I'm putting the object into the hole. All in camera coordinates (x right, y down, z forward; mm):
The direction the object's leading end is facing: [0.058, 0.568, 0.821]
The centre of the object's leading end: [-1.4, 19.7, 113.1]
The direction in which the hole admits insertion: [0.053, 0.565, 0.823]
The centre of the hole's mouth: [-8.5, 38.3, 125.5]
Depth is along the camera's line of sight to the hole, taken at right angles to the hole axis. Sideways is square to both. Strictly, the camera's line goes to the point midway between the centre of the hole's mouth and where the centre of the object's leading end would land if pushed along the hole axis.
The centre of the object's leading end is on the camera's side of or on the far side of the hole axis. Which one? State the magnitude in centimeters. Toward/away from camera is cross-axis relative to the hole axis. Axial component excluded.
Far side, 0.6 cm
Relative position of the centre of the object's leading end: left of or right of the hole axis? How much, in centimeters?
Right, 1.0 cm
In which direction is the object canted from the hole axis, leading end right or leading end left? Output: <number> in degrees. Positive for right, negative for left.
0
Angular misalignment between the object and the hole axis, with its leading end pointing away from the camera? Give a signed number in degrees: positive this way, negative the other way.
0
